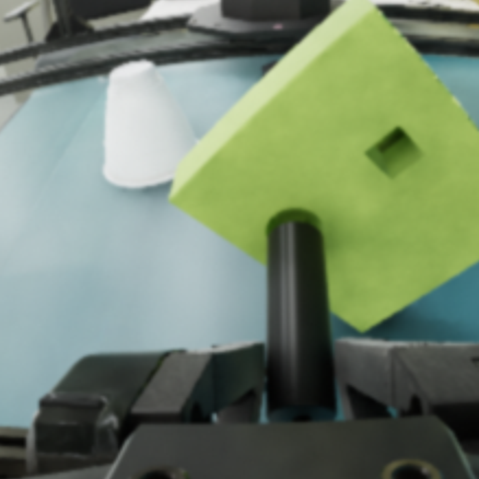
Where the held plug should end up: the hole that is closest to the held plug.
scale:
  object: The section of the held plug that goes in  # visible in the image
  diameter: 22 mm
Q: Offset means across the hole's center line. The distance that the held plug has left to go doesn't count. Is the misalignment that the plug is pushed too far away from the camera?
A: No
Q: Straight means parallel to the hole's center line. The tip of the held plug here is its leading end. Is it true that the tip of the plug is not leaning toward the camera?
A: No
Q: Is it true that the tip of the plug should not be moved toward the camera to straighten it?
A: Yes
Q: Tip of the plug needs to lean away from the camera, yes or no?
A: Yes
